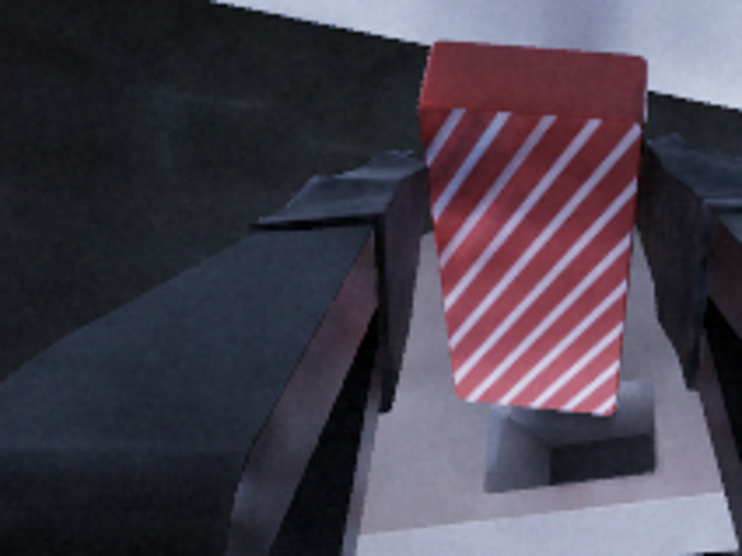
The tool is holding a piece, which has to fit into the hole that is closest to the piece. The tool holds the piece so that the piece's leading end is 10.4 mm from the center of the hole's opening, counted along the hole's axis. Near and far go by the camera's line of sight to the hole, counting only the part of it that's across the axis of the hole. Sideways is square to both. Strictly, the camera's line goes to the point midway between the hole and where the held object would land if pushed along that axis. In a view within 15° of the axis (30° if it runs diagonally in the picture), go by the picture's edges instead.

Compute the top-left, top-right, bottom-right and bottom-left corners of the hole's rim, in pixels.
(489, 403), (654, 376), (656, 472), (483, 495)
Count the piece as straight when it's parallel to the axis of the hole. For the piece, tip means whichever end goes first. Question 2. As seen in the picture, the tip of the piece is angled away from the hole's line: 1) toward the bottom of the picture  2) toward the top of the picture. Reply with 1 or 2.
1
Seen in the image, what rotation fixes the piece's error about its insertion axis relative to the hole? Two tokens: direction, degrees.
anticlockwise 3
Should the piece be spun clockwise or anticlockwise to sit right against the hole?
anticlockwise
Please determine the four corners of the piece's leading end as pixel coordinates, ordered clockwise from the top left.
(464, 343), (618, 358), (614, 417), (455, 400)
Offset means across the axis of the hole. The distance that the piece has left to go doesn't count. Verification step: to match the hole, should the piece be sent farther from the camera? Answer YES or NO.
NO
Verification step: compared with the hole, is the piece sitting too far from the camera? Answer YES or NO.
YES
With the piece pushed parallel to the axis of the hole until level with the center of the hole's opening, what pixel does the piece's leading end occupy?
(567, 402)
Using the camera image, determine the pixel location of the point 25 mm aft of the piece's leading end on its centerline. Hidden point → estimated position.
(537, 302)
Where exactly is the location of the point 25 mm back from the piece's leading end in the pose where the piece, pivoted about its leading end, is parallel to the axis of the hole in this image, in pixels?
(456, 316)
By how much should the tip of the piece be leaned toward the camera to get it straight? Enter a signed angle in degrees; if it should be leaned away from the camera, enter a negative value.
20°
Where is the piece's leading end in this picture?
(537, 379)
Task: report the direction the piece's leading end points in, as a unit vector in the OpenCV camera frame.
[0.02, 0.64, 0.77]
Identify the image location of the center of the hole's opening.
(568, 436)
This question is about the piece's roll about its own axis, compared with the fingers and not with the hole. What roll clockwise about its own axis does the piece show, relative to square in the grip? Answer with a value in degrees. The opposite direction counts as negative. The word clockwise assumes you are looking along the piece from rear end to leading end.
7
